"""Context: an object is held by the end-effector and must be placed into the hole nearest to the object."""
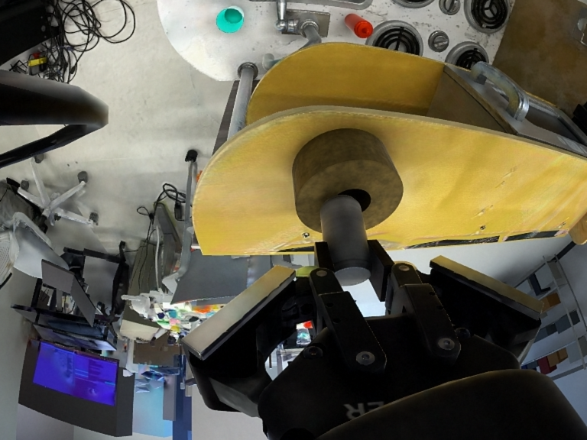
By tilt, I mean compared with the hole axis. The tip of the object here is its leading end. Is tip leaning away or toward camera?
away
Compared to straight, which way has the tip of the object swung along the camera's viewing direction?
Away from the camera
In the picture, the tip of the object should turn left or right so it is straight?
left
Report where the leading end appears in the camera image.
(339, 206)
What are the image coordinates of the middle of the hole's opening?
(351, 203)
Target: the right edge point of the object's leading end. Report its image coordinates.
(357, 202)
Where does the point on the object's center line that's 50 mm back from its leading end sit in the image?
(349, 271)
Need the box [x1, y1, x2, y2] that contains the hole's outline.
[330, 188, 370, 216]
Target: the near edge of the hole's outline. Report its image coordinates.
(347, 189)
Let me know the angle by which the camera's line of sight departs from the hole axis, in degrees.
50°
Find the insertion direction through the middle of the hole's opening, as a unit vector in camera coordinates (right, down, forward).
[-0.07, -0.78, 0.62]
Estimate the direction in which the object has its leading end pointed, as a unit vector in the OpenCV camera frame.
[-0.02, -0.77, 0.64]
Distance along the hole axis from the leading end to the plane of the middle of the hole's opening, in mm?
2.2 mm
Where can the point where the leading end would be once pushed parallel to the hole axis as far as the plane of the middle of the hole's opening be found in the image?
(339, 204)
